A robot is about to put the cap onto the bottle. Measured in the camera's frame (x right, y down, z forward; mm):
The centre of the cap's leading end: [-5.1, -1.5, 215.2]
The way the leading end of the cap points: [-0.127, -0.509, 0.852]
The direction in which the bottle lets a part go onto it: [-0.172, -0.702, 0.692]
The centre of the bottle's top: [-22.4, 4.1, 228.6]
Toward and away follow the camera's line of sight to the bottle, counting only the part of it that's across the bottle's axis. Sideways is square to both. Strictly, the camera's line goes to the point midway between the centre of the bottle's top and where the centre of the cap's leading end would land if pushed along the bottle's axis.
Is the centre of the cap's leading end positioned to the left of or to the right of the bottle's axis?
right

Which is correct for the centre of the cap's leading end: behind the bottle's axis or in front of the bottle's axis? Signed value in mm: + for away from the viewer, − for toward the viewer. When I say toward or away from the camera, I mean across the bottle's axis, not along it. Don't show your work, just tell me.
-12

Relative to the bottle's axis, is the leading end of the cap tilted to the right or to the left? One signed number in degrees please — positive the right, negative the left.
+1

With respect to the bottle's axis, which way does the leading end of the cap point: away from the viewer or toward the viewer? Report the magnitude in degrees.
away, 15°
